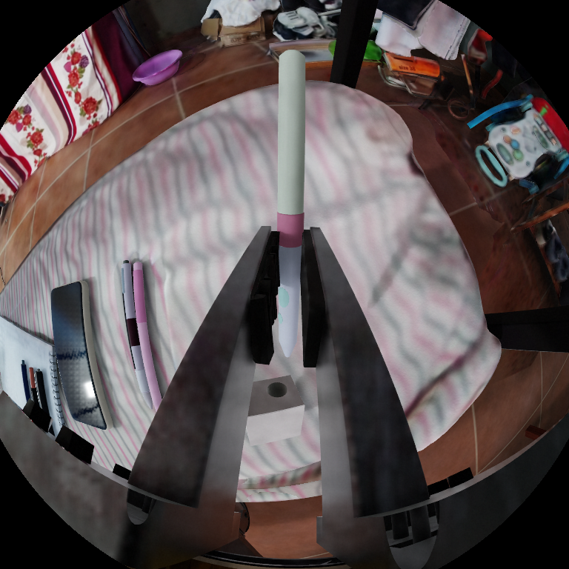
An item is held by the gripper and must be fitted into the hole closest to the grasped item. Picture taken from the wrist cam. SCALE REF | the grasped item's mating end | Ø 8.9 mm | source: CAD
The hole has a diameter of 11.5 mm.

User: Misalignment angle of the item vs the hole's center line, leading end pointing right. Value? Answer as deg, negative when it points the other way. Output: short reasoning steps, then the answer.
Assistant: Leading end at x=287, y=355
50 mm back along its center line: x=289, y=271
If it were straight, that would be at x=290, y=264
The difference has a component of 1.5 px left
At about 2.45 px/mm, that's 1.5 / 2.45 = 0.6 mm
Its rear end leans asin(0.6 / 50) = 1° that way, so its leading end points right
Final answer: 1
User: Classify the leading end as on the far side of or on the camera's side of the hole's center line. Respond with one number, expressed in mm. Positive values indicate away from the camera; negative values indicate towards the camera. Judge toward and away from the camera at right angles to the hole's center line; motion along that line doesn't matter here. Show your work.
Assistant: Leading end at x=287, y=355, hole at x=277, y=389
Gap along the axis ≈ 21.9 mm
Pushed straight in, it lands at x=286, y=382
Its miss has a component of 7.5 px away from the camera
Scale that way ≈ 1.26 px/mm
Offset = 7.5 / 1.26 = 6.0 mm
Final answer: 6.0
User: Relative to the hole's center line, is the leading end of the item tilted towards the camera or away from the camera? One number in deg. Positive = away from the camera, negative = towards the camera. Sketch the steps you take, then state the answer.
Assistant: If it were straight, the item would be seen about 49° from end-on
It's seen about 40° from end-on
Its rear end leans 49 - 40 = 9° towards the camera, so its leading end points away from the camera
Final answer: 9
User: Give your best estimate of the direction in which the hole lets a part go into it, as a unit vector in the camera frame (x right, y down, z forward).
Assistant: [-0.02, 0.92, 0.39]
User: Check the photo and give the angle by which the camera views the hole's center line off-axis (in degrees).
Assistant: 40
